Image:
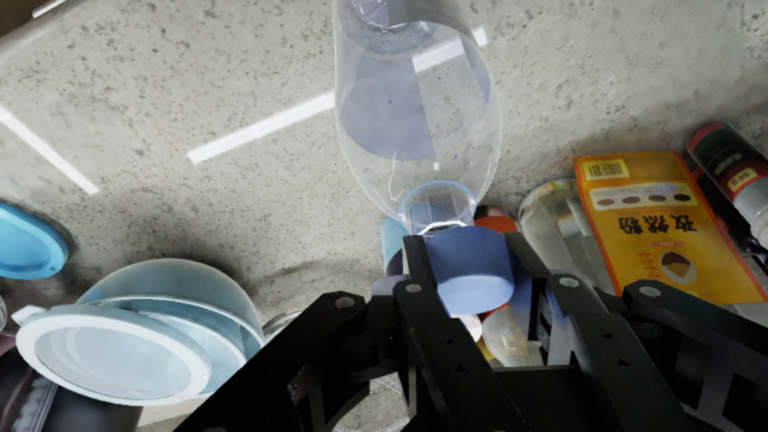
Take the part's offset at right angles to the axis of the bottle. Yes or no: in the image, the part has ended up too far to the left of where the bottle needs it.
No
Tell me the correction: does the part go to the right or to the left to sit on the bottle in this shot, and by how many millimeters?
To the left, 5.9 millimeters
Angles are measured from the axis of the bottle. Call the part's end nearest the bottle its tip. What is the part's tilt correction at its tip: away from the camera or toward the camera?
The tip needs 7° away from the camera.
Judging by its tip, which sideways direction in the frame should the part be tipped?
Left
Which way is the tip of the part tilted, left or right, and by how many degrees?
Right, 4 degrees
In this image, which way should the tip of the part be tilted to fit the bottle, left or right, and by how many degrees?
Left, 4 degrees
